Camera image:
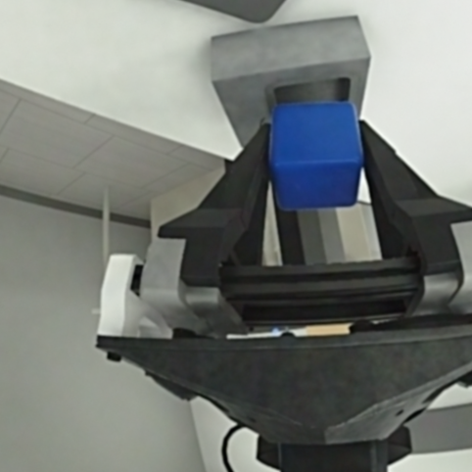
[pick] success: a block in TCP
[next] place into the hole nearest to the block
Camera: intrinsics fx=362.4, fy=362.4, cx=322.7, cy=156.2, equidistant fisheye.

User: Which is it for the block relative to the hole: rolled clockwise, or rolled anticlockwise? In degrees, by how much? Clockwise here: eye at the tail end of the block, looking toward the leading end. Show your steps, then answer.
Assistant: Across its leading end, its midline runs from [277, 129] to [350, 126]
Matched to the hole, that would run from [277, 129] to [350, 125]
So it's rolled about 1° clockwise
Answer: 1 degree clockwise

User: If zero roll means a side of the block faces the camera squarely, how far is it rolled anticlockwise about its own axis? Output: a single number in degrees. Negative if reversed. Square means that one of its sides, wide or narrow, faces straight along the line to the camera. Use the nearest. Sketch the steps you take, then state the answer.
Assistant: Across its leading end, its midline runs from [277, 129] to [350, 126]
Square to the camera, that would run from [277, 129] to [350, 125]
So it's rolled about 1° clockwise
Answer: -1

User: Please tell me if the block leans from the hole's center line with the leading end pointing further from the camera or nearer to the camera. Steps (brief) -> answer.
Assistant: If it were straight, the block would be seen about 62° from end-on
It's seen about 47° from end-on
Its tail end leans 62 - 47 = 15° nearer to the camera, so its leading end points further from the camera
Answer: further

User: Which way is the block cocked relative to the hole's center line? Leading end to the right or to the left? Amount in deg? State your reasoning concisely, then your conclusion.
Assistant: Leading end at [314, 127]
30 mm back along its center line: [316, 173]
If it were straight, that would be at [324, 180]
The difference has a component of 6.0 px to the left
At about 2.06 px/mm, that's 6.0 / 2.06 = 2.9 mm
Its tail end leans asin(2.9 / 30) = 6° that way, so its leading end points to the right
Answer: 6 degrees right

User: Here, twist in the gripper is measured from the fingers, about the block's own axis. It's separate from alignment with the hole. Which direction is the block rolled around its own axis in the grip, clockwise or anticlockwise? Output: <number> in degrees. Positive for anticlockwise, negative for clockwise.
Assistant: -2

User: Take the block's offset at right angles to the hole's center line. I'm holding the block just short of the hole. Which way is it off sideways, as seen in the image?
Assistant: Left.

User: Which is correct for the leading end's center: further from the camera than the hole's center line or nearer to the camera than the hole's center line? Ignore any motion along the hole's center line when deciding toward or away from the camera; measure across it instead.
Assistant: nearer
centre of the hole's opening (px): [312, 102]
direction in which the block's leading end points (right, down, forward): [-0.05, -0.78, 0.63]
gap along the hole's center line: 18.1 mm
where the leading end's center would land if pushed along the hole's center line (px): [308, 99]
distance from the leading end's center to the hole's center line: 4.9 mm
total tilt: 17 degrees
